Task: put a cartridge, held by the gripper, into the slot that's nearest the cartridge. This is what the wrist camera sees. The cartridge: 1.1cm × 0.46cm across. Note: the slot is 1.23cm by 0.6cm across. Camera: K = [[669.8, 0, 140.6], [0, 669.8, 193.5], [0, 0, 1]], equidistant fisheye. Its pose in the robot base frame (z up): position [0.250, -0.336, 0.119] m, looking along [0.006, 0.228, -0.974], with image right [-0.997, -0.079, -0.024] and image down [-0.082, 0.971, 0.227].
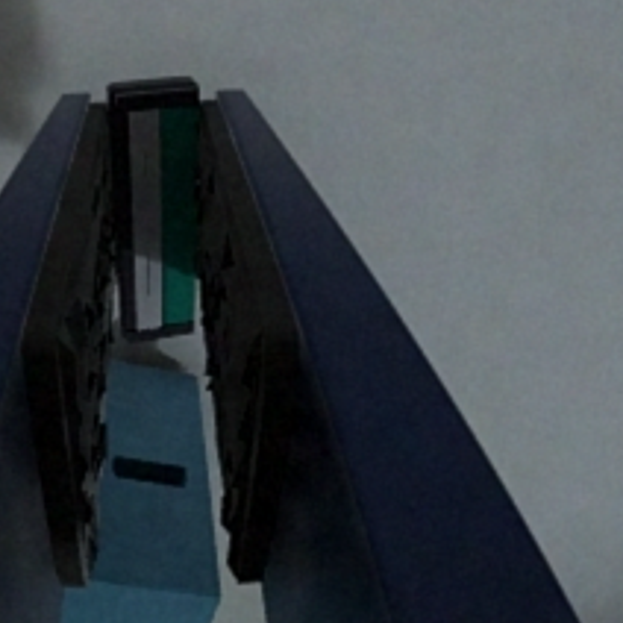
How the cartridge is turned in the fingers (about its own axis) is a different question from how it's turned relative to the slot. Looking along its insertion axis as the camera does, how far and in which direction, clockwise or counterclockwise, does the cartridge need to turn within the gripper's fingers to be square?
It needs to turn 12° clockwise in the fingers.

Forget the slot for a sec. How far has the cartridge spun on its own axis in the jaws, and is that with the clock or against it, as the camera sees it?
12 degrees against the clock

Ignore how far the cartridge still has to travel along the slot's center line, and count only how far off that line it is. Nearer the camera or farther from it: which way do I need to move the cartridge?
Nearer the camera.

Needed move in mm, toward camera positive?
1 mm

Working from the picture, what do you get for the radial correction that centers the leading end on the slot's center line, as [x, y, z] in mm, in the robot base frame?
[-3.6, 0.4, 1.9]

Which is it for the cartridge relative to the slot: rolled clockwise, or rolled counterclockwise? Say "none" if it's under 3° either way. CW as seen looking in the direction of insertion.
counterclockwise

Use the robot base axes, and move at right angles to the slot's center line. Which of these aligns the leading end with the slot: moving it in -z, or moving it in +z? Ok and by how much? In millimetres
+z, 2 mm

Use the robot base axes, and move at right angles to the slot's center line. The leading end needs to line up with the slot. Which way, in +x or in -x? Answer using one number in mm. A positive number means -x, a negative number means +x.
4

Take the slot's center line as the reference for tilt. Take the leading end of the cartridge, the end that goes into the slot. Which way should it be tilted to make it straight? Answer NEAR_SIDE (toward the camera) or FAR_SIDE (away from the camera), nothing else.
NEAR_SIDE

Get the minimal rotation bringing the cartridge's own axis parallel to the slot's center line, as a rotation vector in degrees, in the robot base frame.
[17, -2, -12]

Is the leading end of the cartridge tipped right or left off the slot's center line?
right

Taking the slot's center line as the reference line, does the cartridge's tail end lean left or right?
left

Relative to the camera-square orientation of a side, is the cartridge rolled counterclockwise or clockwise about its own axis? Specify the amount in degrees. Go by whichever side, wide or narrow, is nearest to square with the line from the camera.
counterclockwise, 12°

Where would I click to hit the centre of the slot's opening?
[149, 471]

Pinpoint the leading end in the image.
[157, 330]

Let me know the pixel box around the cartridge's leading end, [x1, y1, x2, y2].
[119, 316, 194, 345]

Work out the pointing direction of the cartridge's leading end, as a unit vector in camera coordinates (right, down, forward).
[0.03, 0.87, 0.49]

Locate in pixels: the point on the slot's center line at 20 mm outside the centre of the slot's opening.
[175, 366]

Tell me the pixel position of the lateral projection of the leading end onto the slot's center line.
[182, 340]
